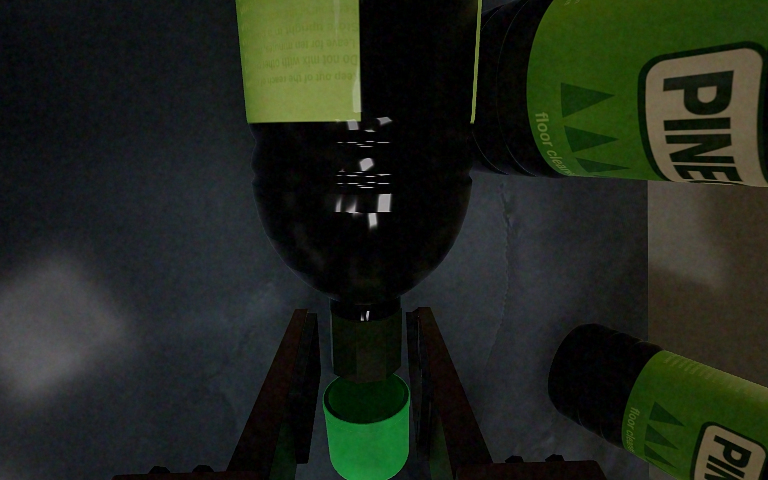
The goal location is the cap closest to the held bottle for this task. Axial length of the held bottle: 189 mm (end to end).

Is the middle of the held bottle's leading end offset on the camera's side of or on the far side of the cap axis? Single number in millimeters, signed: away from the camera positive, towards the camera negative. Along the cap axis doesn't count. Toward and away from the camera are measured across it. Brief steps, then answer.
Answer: Leading end at [365, 362], cap at [366, 393]
Gap along the axis ≈ 10.2 mm
Pushed straight in, it lands at [367, 387]
Its miss has a component of 6.1 px away from the camera
Scale that way ≈ 1.78 px/mm
Offset = 6.1 / 1.78 = 3.4 mm
Answer: 3.4
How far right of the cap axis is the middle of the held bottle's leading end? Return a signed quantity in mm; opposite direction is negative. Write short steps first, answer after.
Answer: Leading end at [365, 362], cap at [366, 393]
Gap along the axis ≈ 10.2 mm
Pushed straight in, it lands at [367, 387]
Its miss has a component of 1.0 px right
Scale that way ≈ 2.84 px/mm
Offset = 1.0 / 2.84 = 0.4 mm
Answer: 0.4
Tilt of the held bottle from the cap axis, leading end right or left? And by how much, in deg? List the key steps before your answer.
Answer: Leading end at [365, 362]
50 mm back along its center line: [363, 222]
If it were straight, that would be at [358, 223]
The difference has a component of 5.4 px right
At about 3.16 px/mm, that's 5.4 / 3.16 = 1.7 mm
Its rear end leans asin(1.7 / 50) = 2° that way, so its leading end points left
Answer: Left, 2 degrees
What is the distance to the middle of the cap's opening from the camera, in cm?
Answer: 14.9 cm
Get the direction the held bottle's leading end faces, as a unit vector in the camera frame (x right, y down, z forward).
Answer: [0.00, 0.97, 0.26]
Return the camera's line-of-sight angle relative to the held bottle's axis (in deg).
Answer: 58 degrees
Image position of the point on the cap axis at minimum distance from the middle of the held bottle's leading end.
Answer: [364, 368]
